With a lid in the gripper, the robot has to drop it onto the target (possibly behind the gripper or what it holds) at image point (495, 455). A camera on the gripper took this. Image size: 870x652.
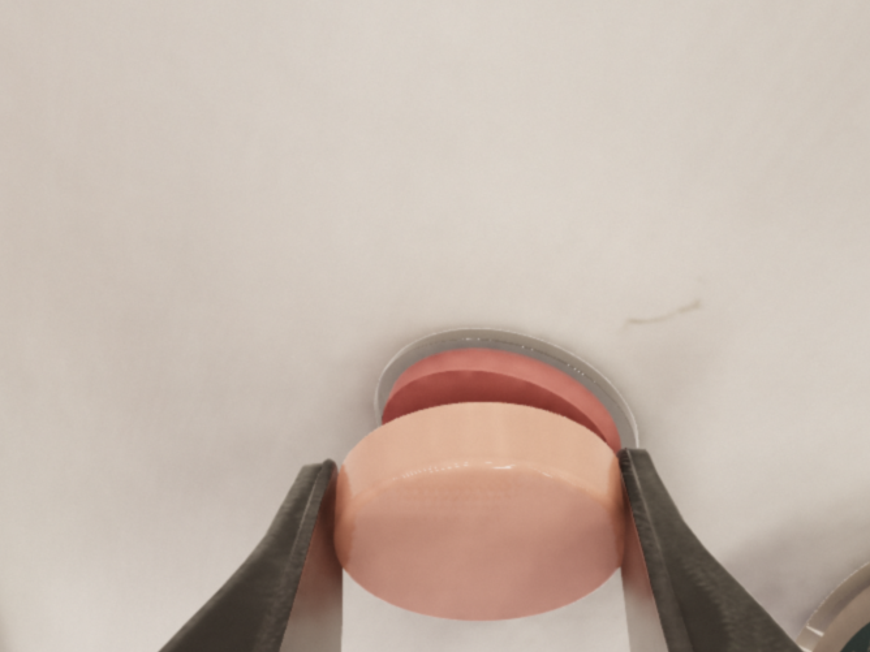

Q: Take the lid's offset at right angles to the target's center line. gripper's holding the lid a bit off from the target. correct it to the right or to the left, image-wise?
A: to the right
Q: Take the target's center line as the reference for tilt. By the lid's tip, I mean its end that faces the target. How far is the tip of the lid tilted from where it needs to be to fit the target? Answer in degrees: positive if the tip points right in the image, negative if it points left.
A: -15.3°
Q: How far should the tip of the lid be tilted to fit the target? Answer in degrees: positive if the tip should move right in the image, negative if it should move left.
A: +15.3°
